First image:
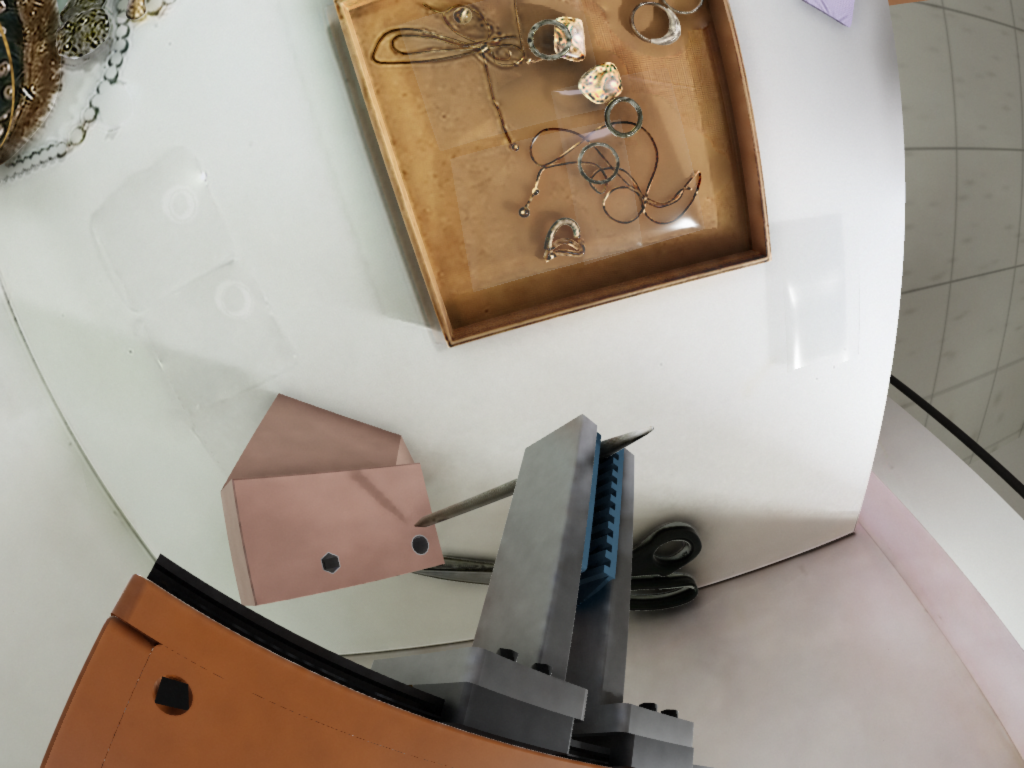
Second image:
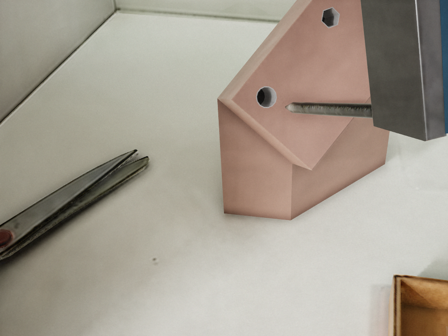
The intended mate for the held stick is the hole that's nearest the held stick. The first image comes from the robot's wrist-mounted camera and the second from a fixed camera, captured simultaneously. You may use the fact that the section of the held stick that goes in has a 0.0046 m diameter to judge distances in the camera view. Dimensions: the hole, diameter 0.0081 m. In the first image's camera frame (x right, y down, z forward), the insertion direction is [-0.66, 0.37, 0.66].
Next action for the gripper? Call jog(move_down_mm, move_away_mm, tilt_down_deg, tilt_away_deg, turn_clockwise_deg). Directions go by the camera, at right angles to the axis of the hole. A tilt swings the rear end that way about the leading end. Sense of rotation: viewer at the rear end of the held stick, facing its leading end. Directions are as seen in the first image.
jog(8.5, 1.3, 2, 3, 0)
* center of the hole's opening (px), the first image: [420, 544]
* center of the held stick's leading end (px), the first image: [415, 525]
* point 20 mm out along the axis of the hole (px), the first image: [446, 538]
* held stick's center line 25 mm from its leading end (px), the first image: [445, 513]
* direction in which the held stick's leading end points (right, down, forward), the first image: [-0.61, 0.40, 0.68]
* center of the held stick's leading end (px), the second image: [286, 107]
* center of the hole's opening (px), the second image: [266, 97]
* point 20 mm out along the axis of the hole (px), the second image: [283, 98]
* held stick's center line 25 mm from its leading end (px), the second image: [312, 108]
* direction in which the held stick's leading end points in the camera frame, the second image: [-0.30, -0.11, 0.95]
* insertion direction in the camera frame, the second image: [-0.25, -0.13, 0.96]
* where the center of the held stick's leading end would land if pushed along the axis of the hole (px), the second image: [283, 107]
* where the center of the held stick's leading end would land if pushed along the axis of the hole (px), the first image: [412, 526]
